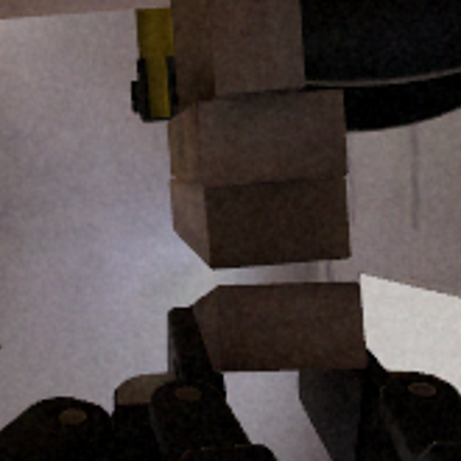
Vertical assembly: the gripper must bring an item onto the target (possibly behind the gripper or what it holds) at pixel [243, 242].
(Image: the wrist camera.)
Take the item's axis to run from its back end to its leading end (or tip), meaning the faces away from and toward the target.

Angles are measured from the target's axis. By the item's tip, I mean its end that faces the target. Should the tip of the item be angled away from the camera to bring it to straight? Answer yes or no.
no
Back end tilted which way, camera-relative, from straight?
Toward the camera.
